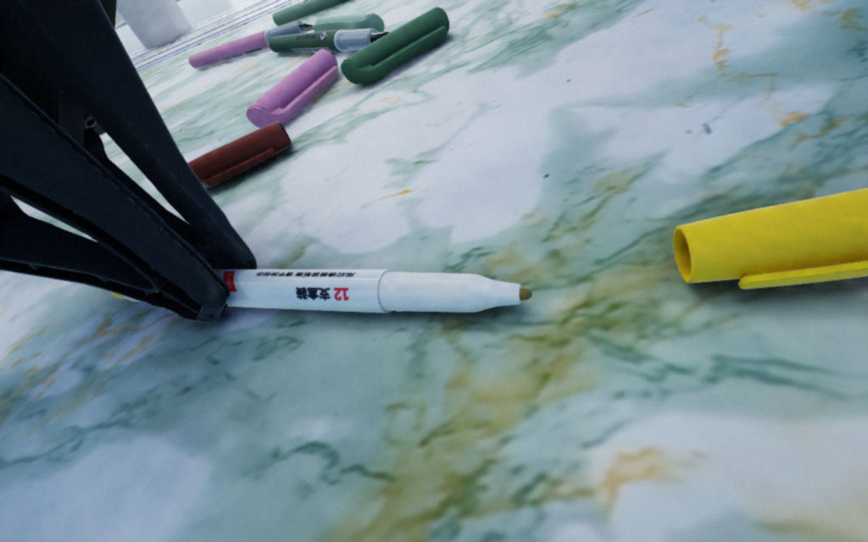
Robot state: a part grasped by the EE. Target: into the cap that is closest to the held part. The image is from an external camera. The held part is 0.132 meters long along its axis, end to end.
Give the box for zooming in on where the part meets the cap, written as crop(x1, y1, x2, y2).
crop(370, 40, 780, 450)
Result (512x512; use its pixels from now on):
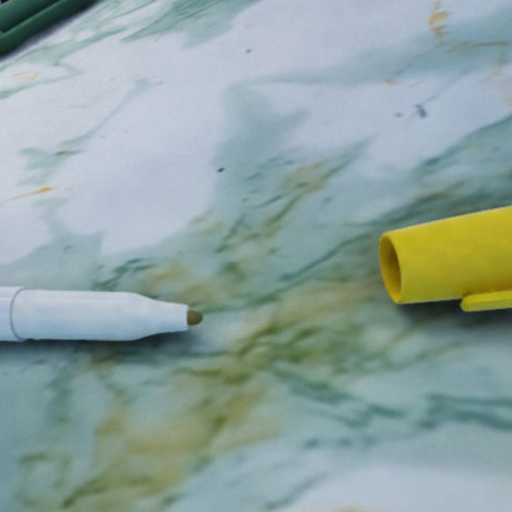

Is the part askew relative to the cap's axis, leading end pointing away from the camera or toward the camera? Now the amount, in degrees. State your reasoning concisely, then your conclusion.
If it were straight, the part would be seen about 93° from end-on
It's seen about 101° from end-on
Its tail end leans 101 - 93 = 8° away from the camera, so its leading end points toward the camera
Answer: 8° toward

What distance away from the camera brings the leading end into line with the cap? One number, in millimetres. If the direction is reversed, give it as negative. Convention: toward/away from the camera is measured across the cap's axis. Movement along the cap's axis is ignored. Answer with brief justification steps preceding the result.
Leading end at [203, 318], cap at [390, 268]
Gap along the axis ≈ 27.4 mm
Pushed straight in, it lands at [394, 289]
Its miss has a component of 0.4 px toward the camera
Scale that way ≈ 1.97 px/mm
Offset = 0.4 / 1.97 = 0.2 mm
Answer: 0.2

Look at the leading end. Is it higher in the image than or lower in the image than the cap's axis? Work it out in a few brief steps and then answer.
Leading end at [203, 318], cap at [390, 268]
Gap along the axis ≈ 27.4 mm
Pushed straight in, it lands at [394, 289]
Its miss has a component of 21.8 px down in the image
Scale that way ≈ 6.92 px/mm
Offset = 21.8 / 6.92 = 3.2 mm
Answer: Lower

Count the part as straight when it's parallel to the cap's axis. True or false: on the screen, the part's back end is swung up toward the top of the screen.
True

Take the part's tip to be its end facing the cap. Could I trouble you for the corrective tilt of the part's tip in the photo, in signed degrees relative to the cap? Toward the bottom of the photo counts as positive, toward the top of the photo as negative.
-10°

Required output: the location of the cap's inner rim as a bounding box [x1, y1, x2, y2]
[379, 236, 401, 300]

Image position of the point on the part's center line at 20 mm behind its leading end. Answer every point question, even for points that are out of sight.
[87, 315]

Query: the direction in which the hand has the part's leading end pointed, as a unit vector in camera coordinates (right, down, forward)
[0.91, 0.00, -0.41]

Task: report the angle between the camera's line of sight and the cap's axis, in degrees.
76

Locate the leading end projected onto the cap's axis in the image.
[199, 298]

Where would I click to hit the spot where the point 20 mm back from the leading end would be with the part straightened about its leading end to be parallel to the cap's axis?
[83, 335]
